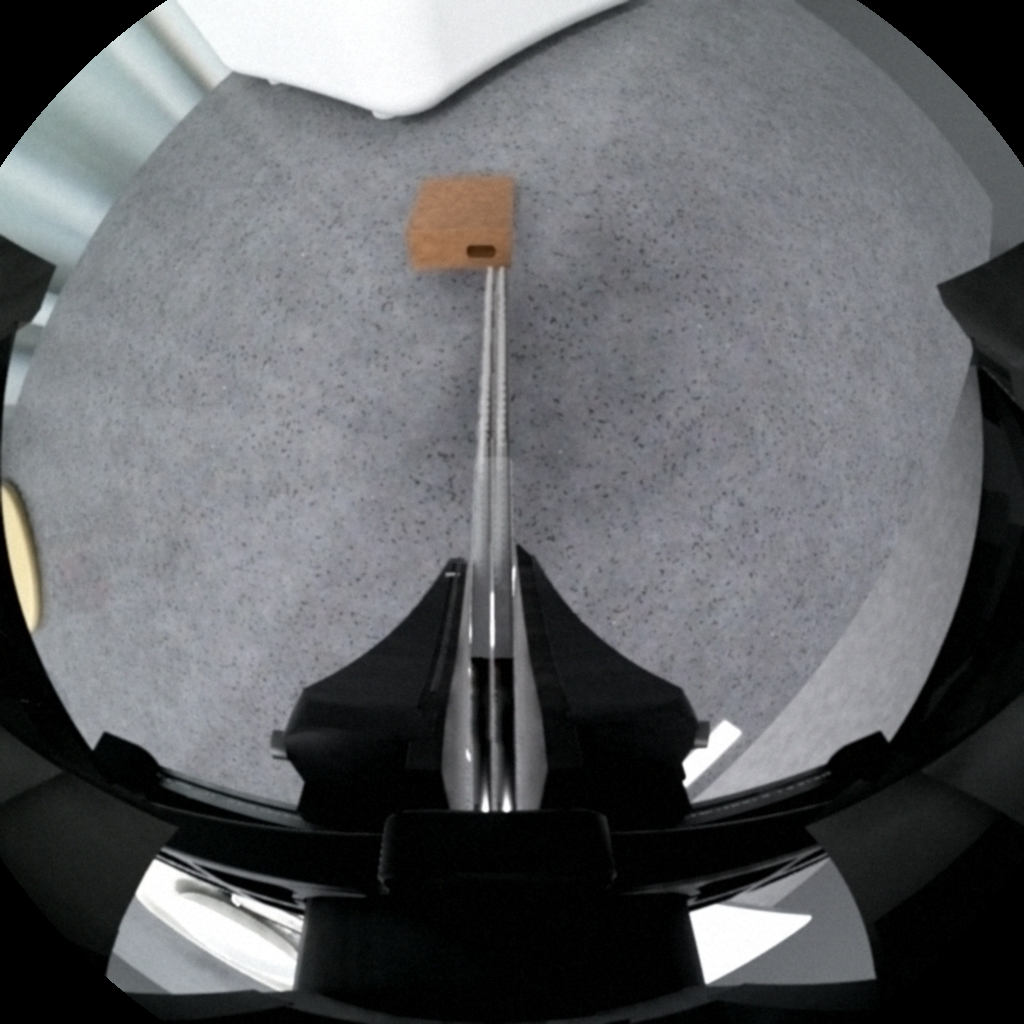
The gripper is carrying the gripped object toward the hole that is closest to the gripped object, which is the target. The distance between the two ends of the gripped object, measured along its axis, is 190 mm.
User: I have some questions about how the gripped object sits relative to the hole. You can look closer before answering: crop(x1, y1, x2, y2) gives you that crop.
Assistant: crop(450, 220, 550, 320)
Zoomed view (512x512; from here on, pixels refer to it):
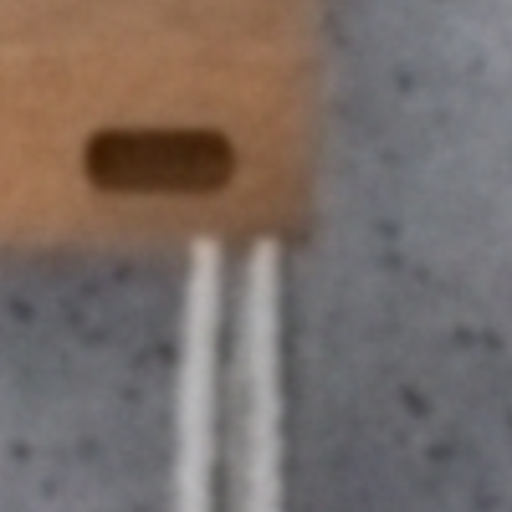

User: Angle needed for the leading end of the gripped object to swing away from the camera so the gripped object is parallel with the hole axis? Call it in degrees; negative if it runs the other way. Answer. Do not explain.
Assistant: 8.6

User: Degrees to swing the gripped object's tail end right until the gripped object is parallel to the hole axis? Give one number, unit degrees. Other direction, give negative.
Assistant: -1.5

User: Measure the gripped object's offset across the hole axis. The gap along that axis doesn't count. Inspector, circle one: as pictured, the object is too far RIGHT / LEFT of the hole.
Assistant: Right

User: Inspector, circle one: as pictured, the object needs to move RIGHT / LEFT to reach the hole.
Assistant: Left
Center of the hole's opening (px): [159, 161]
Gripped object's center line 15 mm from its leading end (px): [235, 400]
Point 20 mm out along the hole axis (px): [143, 317]
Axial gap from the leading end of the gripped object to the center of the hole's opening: 12.2 mm
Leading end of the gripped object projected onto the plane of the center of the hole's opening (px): [245, 159]
